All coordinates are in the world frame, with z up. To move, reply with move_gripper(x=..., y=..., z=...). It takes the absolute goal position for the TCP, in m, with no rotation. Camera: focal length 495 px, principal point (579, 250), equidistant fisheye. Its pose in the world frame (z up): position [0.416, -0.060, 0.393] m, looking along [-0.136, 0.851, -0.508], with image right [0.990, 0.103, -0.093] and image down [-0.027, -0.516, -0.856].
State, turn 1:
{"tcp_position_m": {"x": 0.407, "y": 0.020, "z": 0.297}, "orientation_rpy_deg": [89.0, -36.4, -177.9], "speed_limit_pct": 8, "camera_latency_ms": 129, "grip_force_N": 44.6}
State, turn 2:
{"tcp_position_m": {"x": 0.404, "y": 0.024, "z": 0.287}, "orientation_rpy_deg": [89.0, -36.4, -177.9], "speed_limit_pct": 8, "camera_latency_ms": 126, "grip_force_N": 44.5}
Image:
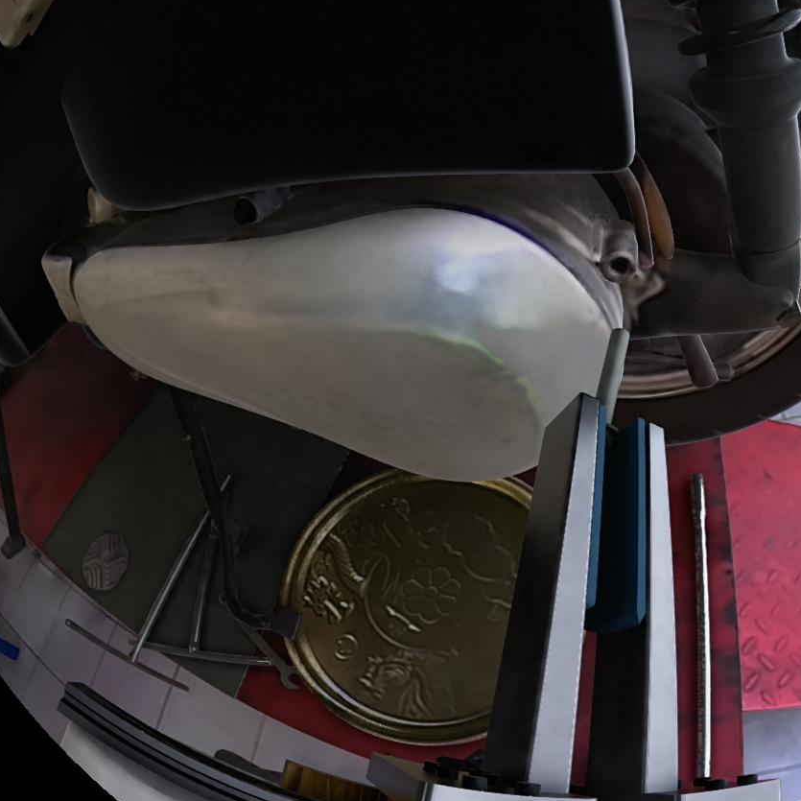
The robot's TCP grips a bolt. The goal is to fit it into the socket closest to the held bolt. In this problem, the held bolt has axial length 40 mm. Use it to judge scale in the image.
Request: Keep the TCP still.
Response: move_gripper(x=0.404, y=0.024, z=0.287)

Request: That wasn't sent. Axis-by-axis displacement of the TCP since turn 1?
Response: {"x": -0.003, "y": 0.004, "z": -0.010}

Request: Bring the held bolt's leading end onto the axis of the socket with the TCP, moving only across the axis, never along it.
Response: move_gripper(x=0.402, y=0.024, z=0.285)
